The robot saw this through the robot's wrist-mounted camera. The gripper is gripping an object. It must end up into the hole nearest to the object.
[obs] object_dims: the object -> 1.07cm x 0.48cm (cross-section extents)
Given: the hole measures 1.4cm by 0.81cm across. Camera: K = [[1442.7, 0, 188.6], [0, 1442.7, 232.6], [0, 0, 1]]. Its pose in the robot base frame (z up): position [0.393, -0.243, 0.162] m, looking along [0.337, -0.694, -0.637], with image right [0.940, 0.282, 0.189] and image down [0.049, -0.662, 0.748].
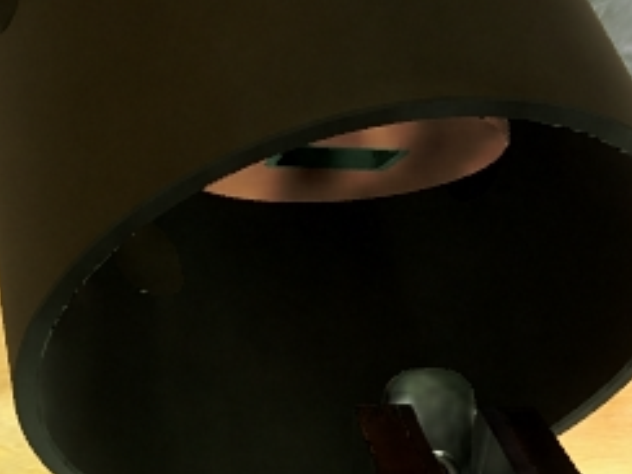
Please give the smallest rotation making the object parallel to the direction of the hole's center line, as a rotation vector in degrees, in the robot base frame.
[-1, 0, 0]

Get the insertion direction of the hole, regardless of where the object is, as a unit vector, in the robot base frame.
[0.00, 0.47, -0.88]

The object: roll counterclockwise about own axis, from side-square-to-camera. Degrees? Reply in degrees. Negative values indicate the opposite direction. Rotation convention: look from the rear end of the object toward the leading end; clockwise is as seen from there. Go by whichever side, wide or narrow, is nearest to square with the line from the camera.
-12

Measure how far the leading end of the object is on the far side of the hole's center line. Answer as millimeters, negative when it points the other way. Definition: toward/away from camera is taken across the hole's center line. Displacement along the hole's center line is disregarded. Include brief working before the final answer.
Leading end at (425, 370), hole at (336, 158)
Gap along the axis ≈ 26.2 mm
Pushed straight in, it lands at (410, 163)
Its miss has a component of 10.2 px away from the camera
Scale that way ≈ 2.26 px/mm
Offset = 10.2 / 2.26 = 4.5 mm
=> 4.5

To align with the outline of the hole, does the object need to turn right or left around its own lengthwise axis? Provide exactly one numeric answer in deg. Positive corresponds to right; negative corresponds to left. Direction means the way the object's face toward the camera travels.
12

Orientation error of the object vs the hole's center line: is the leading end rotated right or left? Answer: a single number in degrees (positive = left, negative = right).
-1

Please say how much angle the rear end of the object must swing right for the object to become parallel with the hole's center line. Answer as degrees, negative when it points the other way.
1

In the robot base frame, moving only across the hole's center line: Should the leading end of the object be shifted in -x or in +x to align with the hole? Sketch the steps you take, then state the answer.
Move right ≈ -9.0 mm, along [0.88, 0.41, 0.22]
Move away from the camera ≈ -4.5 mm, along [0.47, -0.78, -0.41]
x: -9.0 × 0.88 + -4.5 × 0.47 = -10.0 mm
=> -x

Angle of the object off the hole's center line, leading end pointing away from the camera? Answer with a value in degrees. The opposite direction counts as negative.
-1

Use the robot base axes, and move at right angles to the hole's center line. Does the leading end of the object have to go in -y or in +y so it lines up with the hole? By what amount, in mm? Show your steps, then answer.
Move right ≈ -9.0 mm, along [0.88, 0.41, 0.22]
Move away from the camera ≈ -4.5 mm, along [0.47, -0.78, -0.41]
y: -9.0 × 0.41 + -4.5 × -0.78 = -0.2 mm
=> -y, 0.2 mm
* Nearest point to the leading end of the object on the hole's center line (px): (349, 369)
